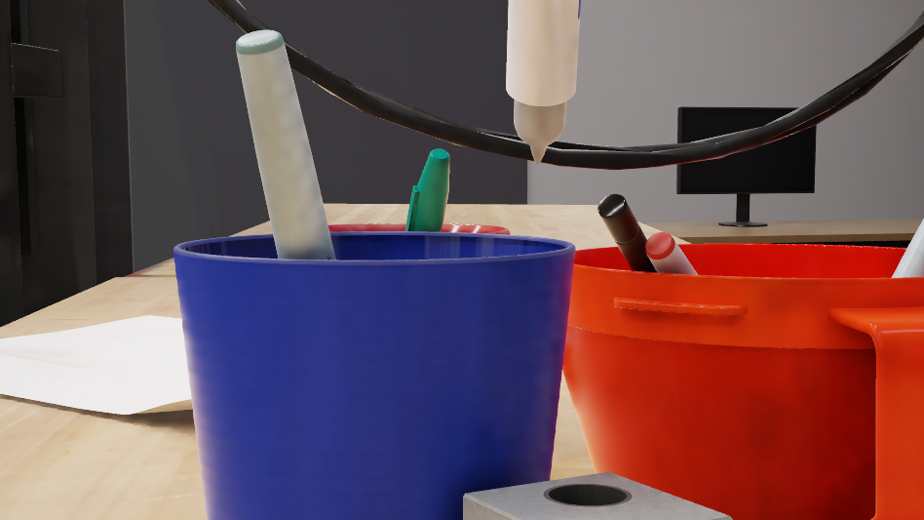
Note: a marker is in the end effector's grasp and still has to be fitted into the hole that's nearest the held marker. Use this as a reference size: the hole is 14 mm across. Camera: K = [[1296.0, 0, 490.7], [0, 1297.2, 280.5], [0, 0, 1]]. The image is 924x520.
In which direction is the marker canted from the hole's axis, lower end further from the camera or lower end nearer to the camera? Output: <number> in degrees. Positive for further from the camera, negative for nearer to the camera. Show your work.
If it were straight, the marker would be seen about 89° from end-on
It's seen about 56° from end-on
Its upper end leans 89 - 56 = 33° nearer to the camera, so its lower end points further from the camera
Answer: 33

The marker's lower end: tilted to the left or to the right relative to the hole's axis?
Left

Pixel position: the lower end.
(537, 162)

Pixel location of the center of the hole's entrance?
(587, 494)

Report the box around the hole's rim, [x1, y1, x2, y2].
[548, 484, 626, 505]

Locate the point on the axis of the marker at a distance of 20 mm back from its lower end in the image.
(541, 61)

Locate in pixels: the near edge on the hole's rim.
(588, 505)

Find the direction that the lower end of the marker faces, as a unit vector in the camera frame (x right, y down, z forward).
[-0.01, 0.77, 0.64]

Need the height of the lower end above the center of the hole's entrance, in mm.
58.9

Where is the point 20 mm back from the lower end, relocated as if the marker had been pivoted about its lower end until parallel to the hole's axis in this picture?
(538, 45)

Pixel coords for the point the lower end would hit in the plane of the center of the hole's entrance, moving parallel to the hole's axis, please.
(534, 495)
